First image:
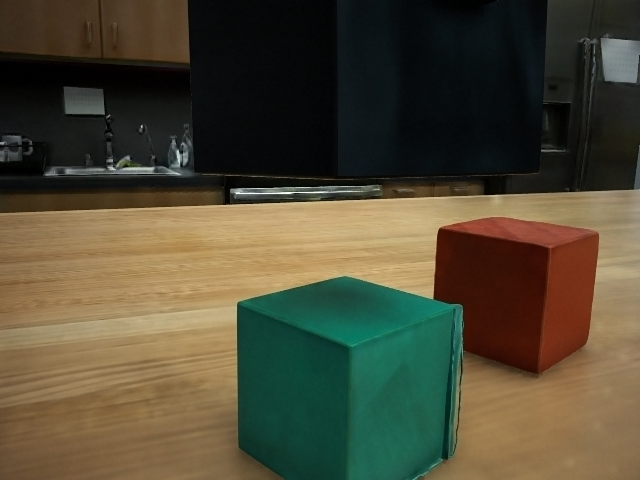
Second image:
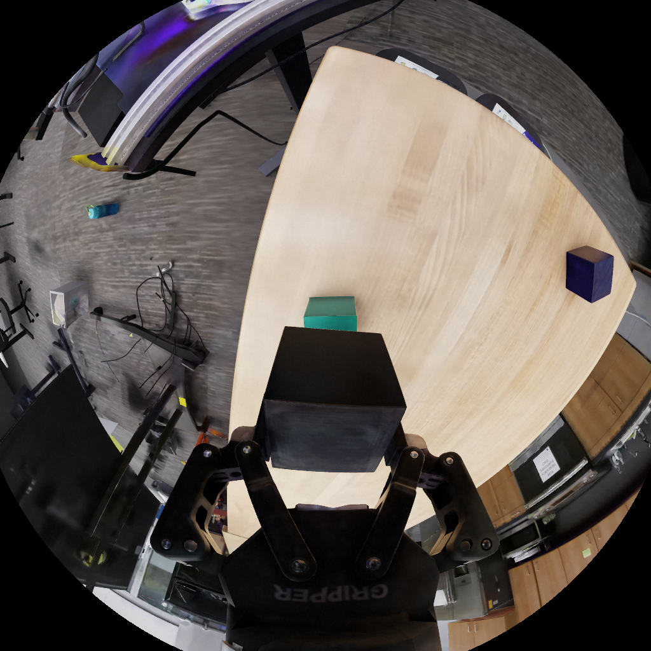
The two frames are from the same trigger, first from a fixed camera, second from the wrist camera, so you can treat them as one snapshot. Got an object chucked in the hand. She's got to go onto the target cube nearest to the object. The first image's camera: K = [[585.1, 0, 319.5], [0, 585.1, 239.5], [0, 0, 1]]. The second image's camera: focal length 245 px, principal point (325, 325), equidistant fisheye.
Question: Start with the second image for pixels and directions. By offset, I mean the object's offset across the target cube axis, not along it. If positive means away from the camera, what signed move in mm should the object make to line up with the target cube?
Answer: -2 mm
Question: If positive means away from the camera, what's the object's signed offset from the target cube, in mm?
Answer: +2 mm
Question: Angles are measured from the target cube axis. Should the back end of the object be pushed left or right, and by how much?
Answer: Left, 4°
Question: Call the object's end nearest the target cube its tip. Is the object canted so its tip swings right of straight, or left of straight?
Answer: Left
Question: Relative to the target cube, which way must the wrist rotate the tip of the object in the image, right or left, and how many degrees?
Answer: Right, 4 degrees
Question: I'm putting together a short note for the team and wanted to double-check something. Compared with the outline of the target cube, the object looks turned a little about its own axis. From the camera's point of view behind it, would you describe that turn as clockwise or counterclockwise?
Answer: Clockwise
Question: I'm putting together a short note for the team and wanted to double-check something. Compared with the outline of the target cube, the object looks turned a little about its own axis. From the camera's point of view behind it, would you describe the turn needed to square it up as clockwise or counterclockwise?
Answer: Counterclockwise
